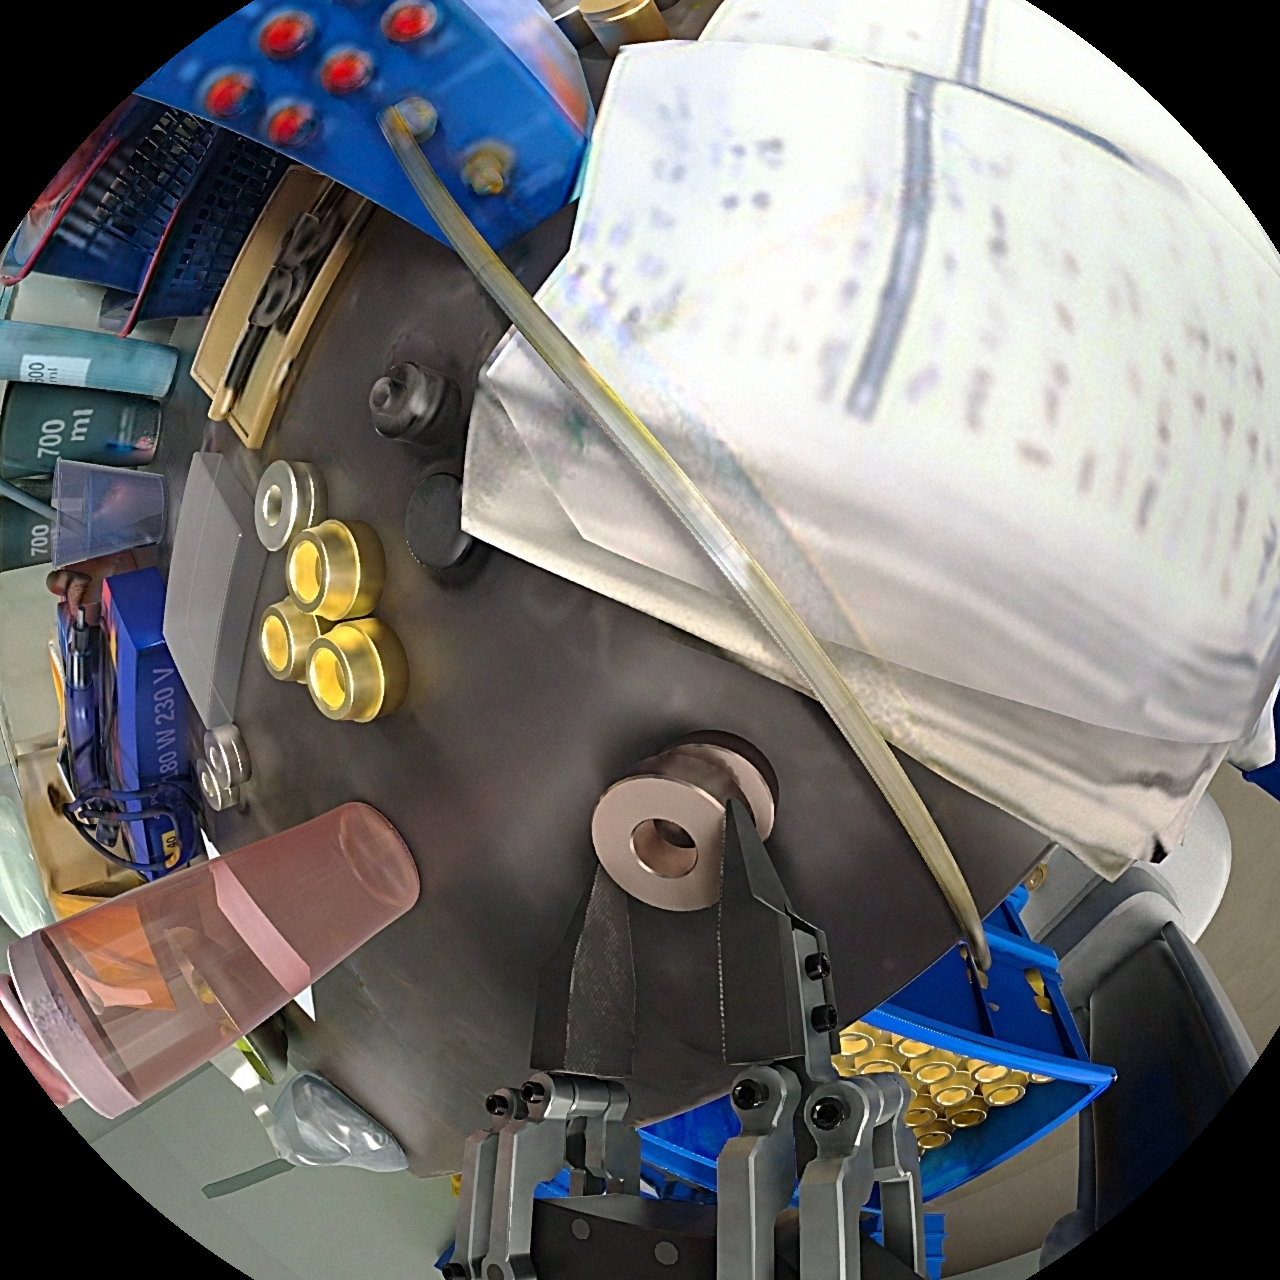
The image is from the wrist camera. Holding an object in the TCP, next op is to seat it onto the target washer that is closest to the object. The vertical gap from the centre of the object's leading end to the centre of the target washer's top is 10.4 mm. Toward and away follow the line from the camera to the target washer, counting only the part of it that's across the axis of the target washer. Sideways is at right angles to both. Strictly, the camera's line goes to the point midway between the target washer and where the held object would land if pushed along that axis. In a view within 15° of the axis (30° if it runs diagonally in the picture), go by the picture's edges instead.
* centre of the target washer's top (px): (702,810)
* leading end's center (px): (681,822)
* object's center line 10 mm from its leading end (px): (668,842)
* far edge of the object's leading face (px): (652,870)
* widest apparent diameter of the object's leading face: 150 px
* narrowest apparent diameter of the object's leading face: 121 px
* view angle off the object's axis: 36 degrees
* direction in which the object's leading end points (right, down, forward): [0.40, -0.18, 0.90]
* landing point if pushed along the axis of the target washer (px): (692,805)

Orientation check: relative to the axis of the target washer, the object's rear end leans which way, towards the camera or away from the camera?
away

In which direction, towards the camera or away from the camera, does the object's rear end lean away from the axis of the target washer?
away
